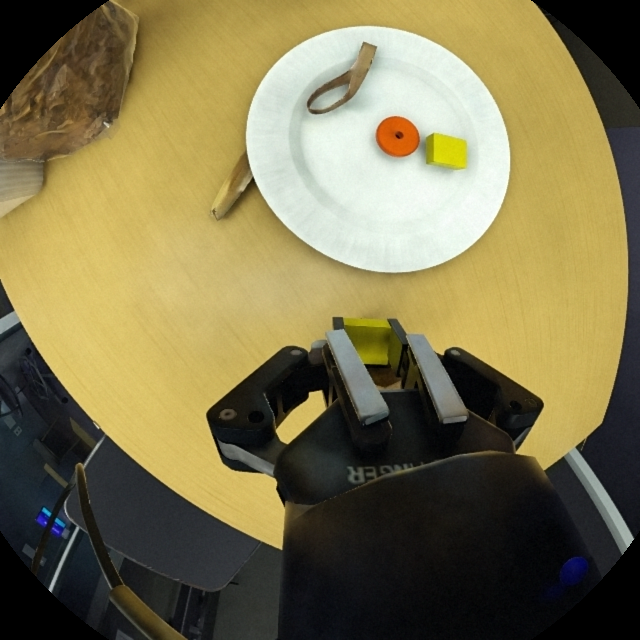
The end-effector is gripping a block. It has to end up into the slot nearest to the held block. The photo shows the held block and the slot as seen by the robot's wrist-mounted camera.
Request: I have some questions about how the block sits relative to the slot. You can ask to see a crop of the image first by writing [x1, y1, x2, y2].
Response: [290, 310, 420, 440]
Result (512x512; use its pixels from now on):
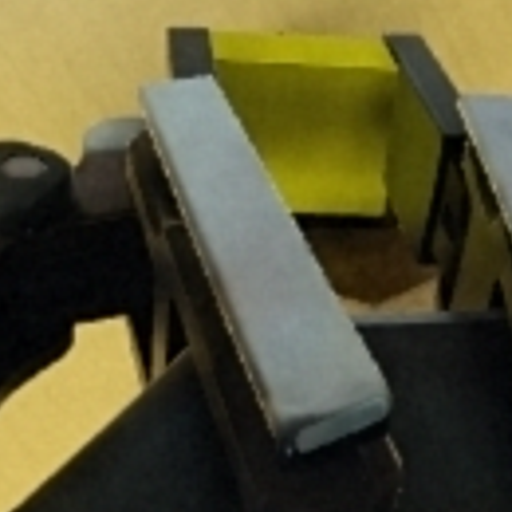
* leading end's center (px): x=287, y=194
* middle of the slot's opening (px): x=340, y=206
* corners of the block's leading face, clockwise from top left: x=195, y=170, x=375, y=180, x=384, y=218, x=192, y=208
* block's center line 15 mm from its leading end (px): x=295, y=115
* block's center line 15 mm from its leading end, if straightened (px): x=295, y=116
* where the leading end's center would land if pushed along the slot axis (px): x=286, y=206
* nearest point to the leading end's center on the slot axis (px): x=342, y=194
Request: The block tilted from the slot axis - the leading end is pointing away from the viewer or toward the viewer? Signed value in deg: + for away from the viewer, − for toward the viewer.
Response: -1
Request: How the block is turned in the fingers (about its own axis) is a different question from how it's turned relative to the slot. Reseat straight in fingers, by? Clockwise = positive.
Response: -6°
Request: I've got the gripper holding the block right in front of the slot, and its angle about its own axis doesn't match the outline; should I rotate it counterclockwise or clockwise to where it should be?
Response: Rotate it 6° counterclockwise.
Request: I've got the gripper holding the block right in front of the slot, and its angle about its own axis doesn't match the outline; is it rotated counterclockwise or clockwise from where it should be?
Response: It's rotated 6° clockwise from where it should be.
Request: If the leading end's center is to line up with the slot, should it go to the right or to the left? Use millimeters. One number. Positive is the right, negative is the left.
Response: 9.4
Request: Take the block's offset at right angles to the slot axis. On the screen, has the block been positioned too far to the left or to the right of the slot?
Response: It has been positioned too far to the left.
